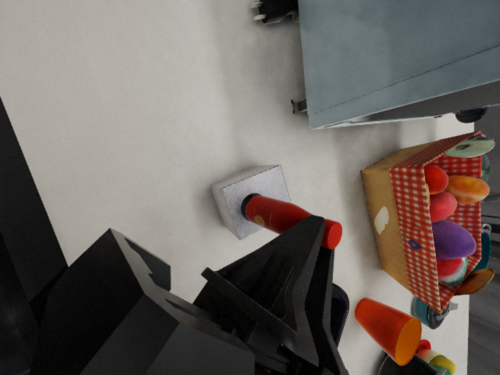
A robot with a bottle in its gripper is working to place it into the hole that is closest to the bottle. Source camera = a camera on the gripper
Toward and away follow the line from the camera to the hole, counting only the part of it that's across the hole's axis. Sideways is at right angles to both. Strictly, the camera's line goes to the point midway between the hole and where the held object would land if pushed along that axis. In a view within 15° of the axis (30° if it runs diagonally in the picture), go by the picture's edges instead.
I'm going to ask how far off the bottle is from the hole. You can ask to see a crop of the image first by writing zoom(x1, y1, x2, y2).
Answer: zoom(230, 130, 370, 270)
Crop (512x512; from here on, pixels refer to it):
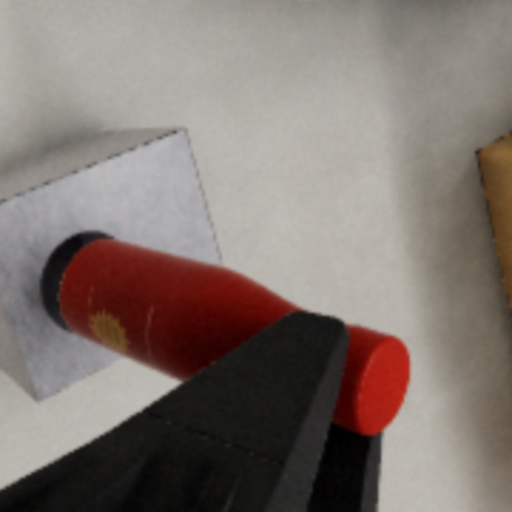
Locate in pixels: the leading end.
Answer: (96, 288)
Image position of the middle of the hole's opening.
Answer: (89, 283)
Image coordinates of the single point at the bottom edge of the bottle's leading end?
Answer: (78, 336)
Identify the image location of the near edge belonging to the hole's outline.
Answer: (45, 264)
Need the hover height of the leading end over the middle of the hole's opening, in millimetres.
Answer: 9 mm
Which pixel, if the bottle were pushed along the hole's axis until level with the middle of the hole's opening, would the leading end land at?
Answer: (82, 281)
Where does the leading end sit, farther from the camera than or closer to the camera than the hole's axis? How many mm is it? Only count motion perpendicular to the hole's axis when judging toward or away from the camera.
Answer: closer, 2 mm
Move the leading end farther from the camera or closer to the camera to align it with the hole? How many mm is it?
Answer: farther, 2 mm
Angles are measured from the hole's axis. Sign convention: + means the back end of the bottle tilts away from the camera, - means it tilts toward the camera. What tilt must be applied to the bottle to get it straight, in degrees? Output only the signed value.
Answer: -14
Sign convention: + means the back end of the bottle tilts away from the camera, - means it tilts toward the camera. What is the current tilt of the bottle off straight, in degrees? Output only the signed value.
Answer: +14
